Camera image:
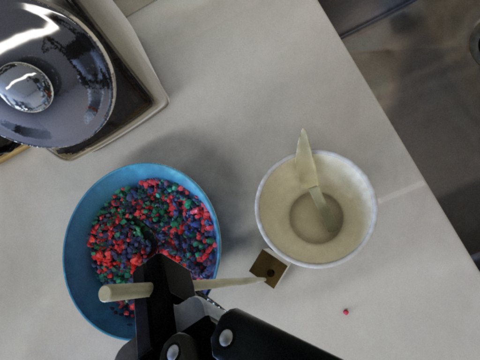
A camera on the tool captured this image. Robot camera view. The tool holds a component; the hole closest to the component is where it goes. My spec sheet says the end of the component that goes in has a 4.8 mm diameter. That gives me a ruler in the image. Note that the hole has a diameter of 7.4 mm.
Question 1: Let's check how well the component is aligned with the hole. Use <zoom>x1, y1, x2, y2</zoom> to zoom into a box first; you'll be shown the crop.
<zoom>230, 230, 330, 330</zoom>
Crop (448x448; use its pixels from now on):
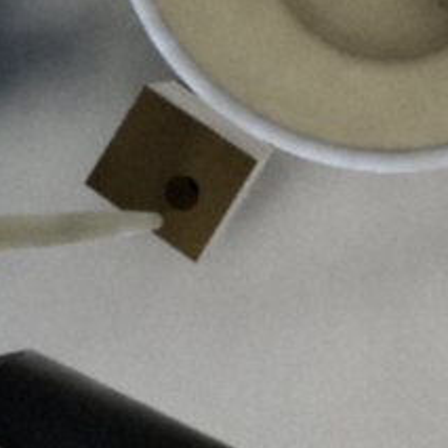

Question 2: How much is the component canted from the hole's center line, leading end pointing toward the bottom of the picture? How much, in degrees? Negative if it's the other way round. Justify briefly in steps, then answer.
Leading end at (155, 220)
50 mm back along its center line: (93, 226)
If it were straight, that would be at (109, 252)
The difference has a component of 26.1 px toward the top of the picture
At about 5.88 px/mm, that's 26.1 / 5.88 = 4.4 mm
Its tail end leans asin(4.4 / 50) = 5° that way, so its leading end points toward the bottom of the picture
Final answer: +5

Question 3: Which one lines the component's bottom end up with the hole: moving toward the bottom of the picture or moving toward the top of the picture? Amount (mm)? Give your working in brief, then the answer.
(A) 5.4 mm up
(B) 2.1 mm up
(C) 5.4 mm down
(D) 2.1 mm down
Leading end at (155, 220), hole at (182, 193)
Gap along the axis ≈ 3.3 mm
Pushed straight in, it lands at (158, 218)
Its miss has a component of 26.4 px toward the bottom of the picture
Scale that way ≈ 4.88 px/mm
Offset = 26.4 / 4.88 = 5.4 mm
Final answer: A

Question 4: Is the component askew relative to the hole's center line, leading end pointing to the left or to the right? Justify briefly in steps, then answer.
Leading end at (155, 220)
50 mm back along its center line: (93, 226)
If it were straight, that would be at (109, 252)
The difference has a component of 16.5 px to the left
At about 5.52 px/mm, that's 16.5 / 5.52 = 3.0 mm
Its tail end leans asin(3.0 / 50) = 3° that way, so its leading end points to the right
Final answer: right
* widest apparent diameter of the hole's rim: 37 px
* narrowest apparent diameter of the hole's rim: 34 px
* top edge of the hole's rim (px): (181, 174)
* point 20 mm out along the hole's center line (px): (167, 202)
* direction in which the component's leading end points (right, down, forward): [0.30, 0.27, 0.92]
